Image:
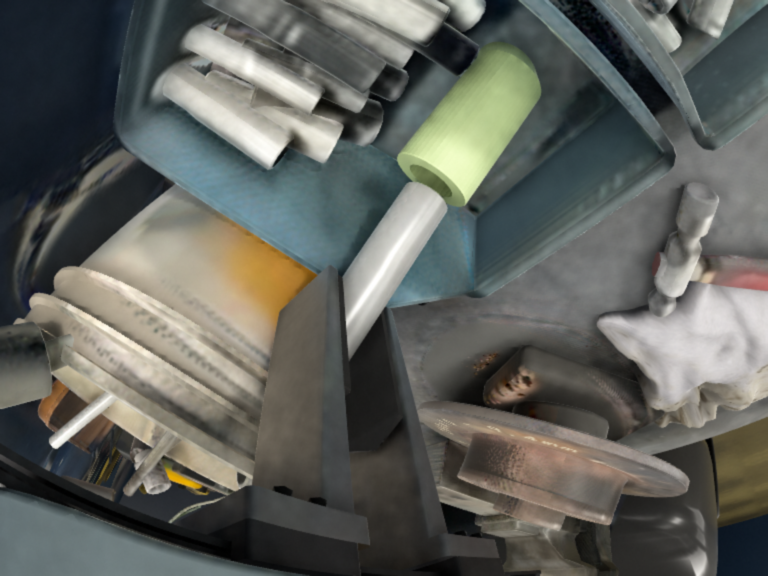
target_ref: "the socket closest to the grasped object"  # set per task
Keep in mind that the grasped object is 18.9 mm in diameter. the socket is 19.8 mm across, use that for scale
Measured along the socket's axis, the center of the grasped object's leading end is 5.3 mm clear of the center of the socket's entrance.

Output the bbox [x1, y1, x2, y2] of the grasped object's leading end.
[406, 180, 448, 211]

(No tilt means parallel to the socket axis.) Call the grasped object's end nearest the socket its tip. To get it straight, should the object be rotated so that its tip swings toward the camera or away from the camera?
Toward the camera

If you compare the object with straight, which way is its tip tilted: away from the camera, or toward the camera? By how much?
Away from the camera, 6 degrees

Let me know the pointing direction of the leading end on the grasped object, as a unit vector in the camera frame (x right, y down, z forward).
[0.54, -0.83, 0.13]

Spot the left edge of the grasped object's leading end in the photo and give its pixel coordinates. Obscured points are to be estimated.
(407, 182)

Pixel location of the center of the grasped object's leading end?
(427, 196)

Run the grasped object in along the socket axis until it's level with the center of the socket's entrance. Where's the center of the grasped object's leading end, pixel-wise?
(435, 185)

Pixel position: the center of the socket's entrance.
(430, 181)

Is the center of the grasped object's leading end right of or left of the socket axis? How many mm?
2 mm right

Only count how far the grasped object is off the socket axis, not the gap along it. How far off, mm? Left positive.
-2 mm

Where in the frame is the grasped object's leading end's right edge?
(447, 209)

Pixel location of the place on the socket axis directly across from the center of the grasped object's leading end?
(423, 191)

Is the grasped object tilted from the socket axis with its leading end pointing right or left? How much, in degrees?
2° left

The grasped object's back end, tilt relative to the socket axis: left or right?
right

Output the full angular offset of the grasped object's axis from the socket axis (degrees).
7
